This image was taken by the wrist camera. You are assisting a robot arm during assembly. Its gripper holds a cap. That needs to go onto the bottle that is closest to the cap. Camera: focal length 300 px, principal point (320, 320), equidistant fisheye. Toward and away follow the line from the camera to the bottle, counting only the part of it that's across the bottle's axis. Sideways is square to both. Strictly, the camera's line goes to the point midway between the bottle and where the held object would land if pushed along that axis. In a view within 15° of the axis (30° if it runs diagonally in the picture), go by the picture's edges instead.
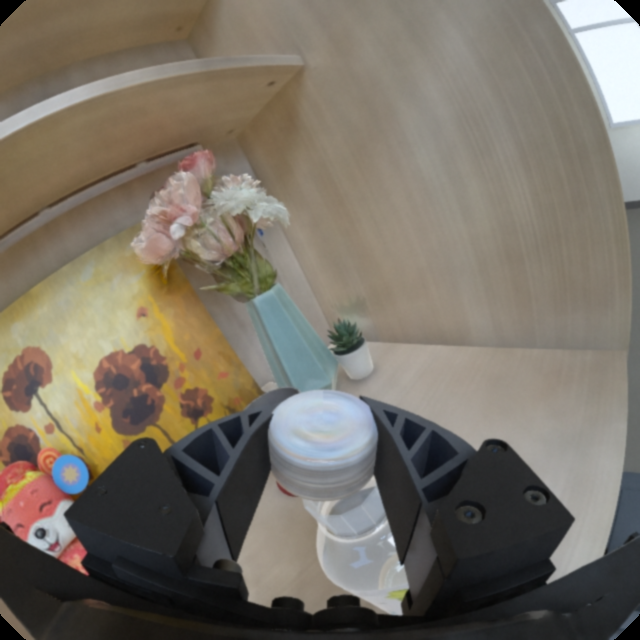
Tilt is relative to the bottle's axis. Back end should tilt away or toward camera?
away
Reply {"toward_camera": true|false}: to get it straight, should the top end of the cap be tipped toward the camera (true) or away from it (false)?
{"toward_camera": false}
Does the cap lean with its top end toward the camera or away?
toward
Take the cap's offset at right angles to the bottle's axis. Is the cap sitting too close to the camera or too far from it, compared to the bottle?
Too far
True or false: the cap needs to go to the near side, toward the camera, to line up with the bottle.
True
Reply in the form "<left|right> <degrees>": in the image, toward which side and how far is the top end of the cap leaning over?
right 21
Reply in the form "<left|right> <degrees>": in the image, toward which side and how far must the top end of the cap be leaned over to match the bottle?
left 21
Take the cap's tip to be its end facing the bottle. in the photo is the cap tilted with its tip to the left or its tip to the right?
left
